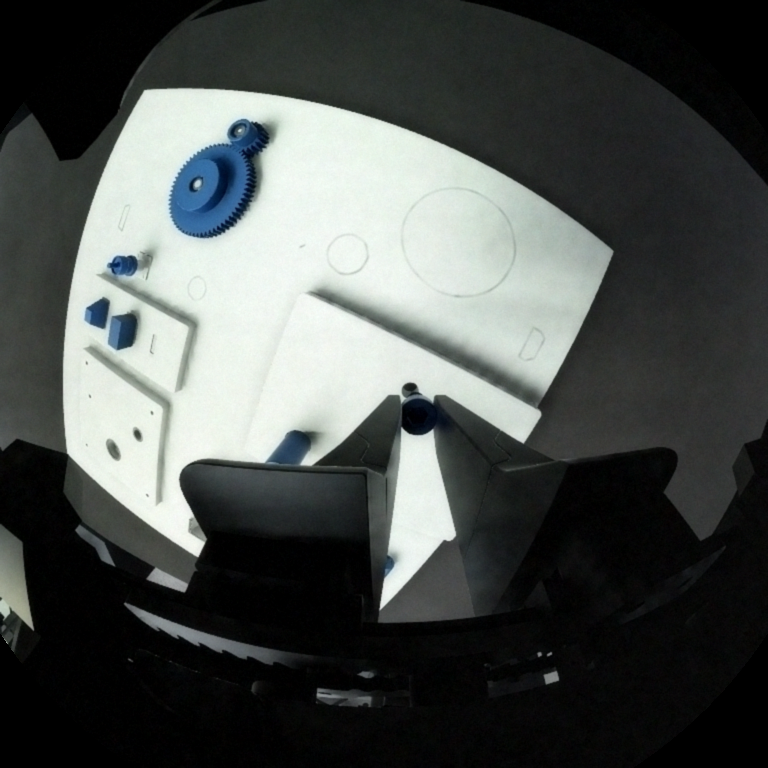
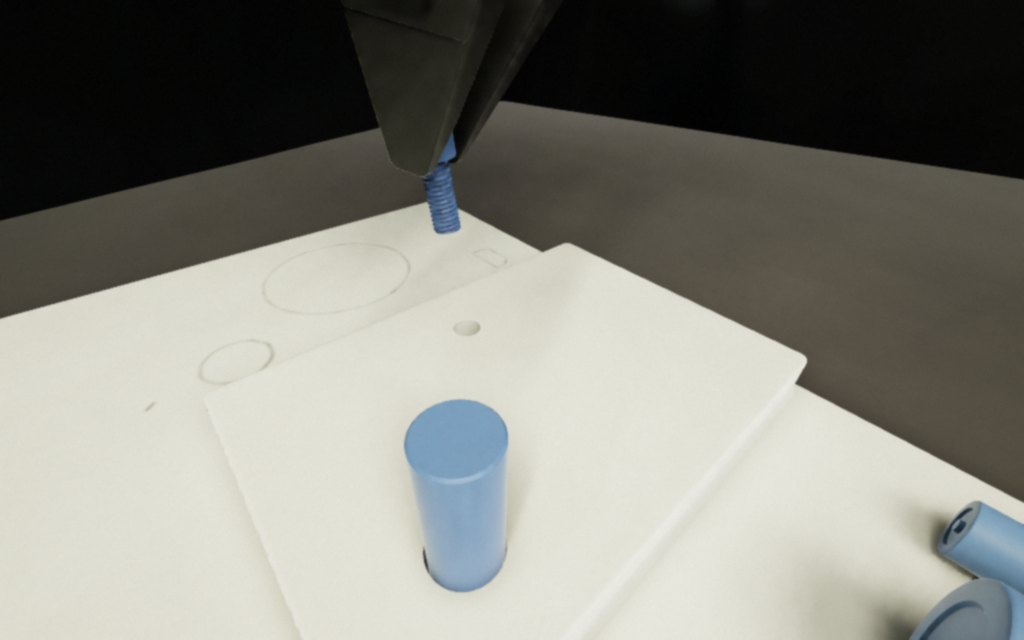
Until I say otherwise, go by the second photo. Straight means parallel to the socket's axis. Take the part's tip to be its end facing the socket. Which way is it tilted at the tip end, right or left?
right

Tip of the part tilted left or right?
Right

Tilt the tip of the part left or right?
Left

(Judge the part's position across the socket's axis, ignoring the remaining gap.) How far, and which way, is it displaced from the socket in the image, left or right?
4 mm left

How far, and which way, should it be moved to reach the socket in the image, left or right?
4 mm right

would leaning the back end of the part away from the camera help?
no

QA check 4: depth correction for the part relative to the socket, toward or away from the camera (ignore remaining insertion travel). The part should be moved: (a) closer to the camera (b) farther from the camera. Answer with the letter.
a

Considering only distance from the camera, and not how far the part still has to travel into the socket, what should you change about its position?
Move it closer to the camera
